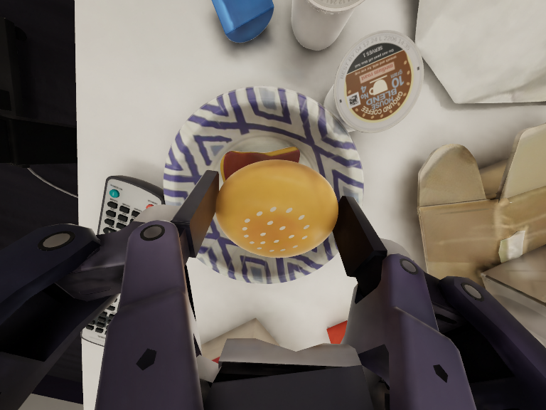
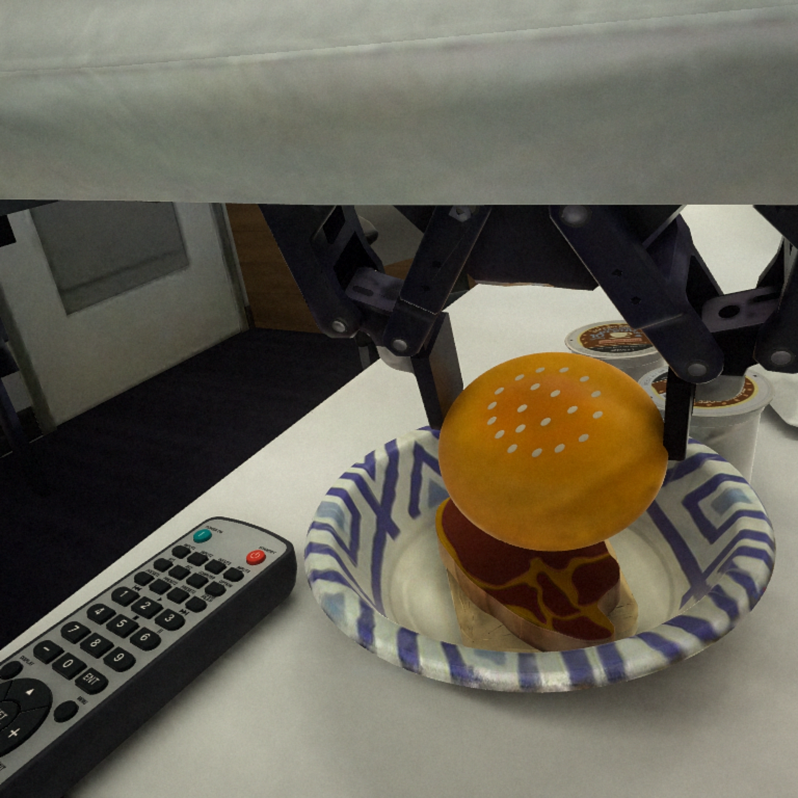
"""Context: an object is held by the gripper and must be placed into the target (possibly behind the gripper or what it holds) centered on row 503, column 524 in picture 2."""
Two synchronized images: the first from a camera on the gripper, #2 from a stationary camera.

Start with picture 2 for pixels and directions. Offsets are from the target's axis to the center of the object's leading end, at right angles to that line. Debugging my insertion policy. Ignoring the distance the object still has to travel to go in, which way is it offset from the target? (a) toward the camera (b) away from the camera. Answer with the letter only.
a
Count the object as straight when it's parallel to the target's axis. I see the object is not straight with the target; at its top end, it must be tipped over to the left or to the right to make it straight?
It must be tipped to the right.
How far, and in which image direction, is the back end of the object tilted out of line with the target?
2.5° to the left
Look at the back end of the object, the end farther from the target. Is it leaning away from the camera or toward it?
Toward it
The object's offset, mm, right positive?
9 mm
